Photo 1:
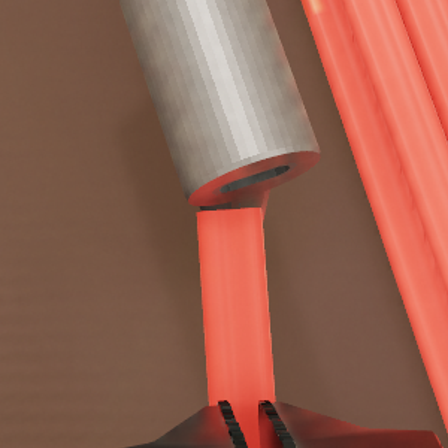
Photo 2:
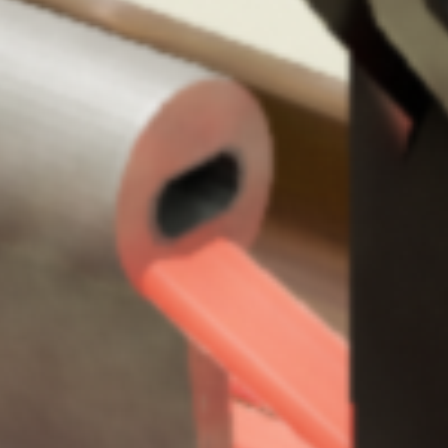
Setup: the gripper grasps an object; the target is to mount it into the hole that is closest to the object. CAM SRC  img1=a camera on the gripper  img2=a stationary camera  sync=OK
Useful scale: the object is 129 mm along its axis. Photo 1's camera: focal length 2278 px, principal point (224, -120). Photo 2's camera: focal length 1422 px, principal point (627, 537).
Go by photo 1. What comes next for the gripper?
Tilt the object's rear end 15 degrees right and 7 degrees to the near side, pivoting on its leading end. Shift the object 3 mm right and 3 mm to the near side. Then guide it straight in.
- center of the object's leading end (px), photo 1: (229, 210)
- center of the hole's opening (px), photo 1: (254, 179)
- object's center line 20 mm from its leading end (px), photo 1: (242, 413)
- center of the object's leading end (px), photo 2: (188, 268)
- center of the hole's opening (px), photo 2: (198, 195)
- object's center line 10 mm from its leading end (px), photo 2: (294, 363)
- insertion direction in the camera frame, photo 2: [-0.88, -0.38, 0.27]
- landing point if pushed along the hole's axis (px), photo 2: (167, 259)
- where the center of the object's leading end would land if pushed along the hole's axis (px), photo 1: (224, 195)
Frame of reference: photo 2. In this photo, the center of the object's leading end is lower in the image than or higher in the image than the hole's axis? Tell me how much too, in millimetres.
lower, 4 mm
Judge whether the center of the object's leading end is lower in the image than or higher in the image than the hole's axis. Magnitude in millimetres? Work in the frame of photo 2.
lower, 4 mm
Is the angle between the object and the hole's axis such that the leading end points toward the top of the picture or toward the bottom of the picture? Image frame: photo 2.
up
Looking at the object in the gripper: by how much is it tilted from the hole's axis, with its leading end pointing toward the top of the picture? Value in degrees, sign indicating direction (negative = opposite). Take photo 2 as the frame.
+16
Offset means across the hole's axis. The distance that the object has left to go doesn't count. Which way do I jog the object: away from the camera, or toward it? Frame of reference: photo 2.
away
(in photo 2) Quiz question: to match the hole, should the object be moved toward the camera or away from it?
Away from it
